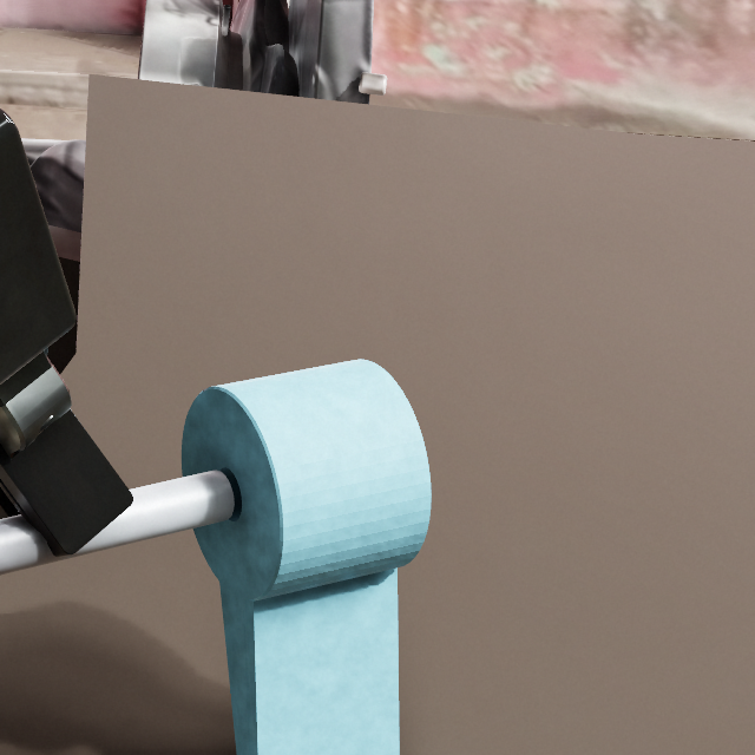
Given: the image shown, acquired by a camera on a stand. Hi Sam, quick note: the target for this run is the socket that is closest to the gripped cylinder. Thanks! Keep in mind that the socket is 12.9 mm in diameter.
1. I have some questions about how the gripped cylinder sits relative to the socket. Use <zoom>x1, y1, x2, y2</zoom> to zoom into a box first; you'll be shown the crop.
<zoom>60, 360, 300, 600</zoom>
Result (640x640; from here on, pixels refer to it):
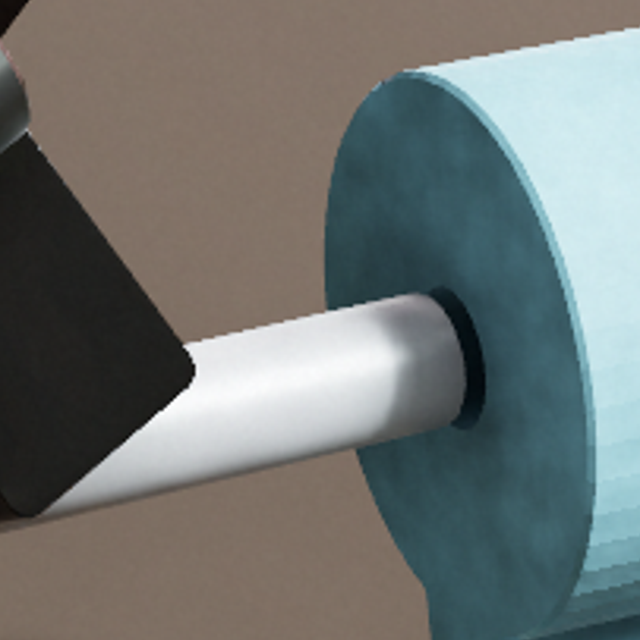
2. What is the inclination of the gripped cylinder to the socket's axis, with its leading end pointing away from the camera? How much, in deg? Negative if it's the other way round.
+4
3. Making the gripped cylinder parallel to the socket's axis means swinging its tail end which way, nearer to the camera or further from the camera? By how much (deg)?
4° further
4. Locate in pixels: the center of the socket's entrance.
(451,358)
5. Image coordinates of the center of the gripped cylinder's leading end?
(431,359)
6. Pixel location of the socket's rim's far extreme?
(421,364)
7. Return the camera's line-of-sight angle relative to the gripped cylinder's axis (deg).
61
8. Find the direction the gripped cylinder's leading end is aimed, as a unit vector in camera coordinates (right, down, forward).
[0.82, -0.18, 0.54]
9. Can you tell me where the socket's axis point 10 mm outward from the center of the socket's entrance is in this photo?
(349,379)
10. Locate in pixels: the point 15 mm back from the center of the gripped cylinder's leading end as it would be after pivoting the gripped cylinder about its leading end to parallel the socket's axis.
(277,391)
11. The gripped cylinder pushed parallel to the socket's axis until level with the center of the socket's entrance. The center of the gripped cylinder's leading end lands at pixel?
(452,354)
